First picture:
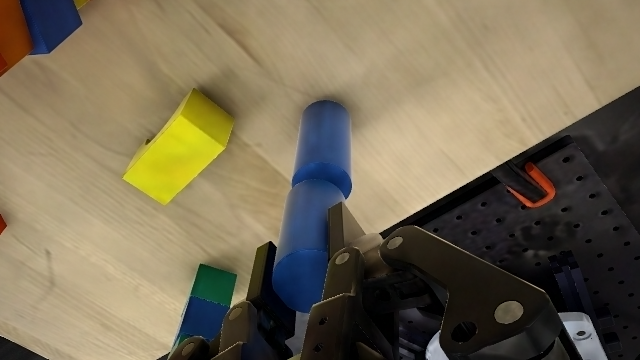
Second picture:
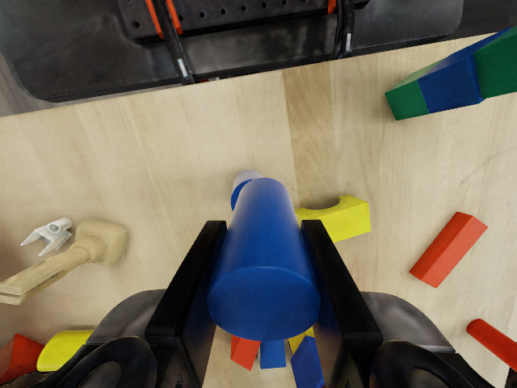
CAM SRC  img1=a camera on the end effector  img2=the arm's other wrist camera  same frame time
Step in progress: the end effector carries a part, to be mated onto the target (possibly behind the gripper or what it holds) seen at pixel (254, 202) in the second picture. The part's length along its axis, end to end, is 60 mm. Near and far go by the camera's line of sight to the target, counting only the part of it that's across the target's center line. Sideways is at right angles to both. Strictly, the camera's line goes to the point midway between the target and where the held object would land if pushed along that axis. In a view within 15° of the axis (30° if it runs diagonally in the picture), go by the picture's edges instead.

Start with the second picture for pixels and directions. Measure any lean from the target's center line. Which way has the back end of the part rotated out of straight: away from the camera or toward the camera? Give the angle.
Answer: Away from the camera, 7°

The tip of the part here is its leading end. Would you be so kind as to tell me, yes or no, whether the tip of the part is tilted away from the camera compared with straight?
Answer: No

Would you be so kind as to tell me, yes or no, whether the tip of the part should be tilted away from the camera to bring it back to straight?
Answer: Yes

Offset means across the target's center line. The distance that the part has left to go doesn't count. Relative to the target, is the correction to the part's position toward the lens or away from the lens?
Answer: Away from the lens

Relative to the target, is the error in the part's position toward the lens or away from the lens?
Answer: Toward the lens

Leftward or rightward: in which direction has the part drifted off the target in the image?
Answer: Rightward

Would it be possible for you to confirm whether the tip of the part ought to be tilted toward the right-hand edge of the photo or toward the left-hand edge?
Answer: It ought to be tilted toward the left-hand edge.
